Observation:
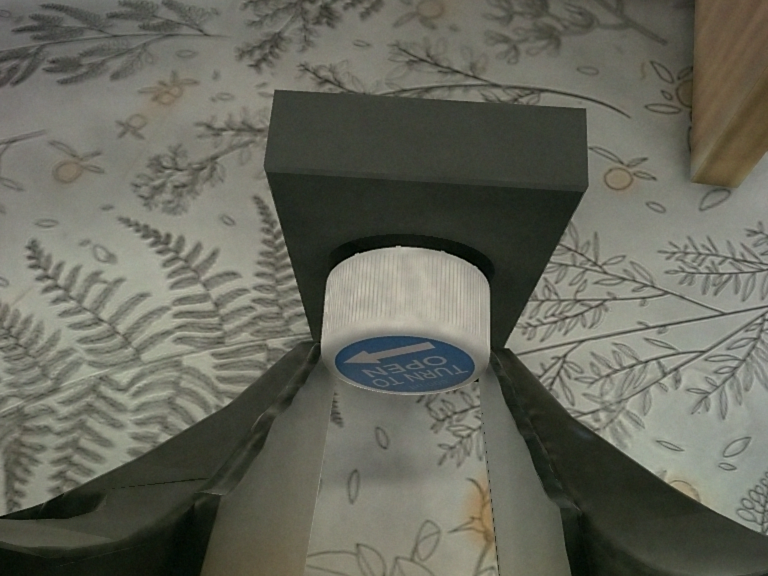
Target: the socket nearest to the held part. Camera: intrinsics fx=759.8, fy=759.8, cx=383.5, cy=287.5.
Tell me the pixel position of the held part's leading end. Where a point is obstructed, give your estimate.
x=407, y=289
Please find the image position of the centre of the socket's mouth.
x=410, y=270
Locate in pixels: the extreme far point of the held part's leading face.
x=405, y=325
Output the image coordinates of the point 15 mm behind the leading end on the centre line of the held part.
x=404, y=363
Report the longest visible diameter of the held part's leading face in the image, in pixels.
162 px
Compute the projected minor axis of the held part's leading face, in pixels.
80 px
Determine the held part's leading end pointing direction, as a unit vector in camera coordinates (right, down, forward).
[0.05, -0.87, 0.49]
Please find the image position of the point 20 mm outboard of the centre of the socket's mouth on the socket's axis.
x=404, y=373
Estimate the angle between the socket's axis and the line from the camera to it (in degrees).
67.4°
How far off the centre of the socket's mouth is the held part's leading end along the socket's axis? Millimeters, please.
4.0 mm
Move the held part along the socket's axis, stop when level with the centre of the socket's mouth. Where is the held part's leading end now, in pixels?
x=408, y=269
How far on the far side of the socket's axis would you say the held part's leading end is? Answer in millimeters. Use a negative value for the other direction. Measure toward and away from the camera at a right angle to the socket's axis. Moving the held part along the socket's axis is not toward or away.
-0.3
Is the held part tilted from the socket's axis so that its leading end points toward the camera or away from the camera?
Away
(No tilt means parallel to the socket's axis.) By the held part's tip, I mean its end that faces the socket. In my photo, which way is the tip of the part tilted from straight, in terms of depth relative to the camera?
Away from the camera
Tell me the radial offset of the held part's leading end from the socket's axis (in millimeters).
0.4 mm
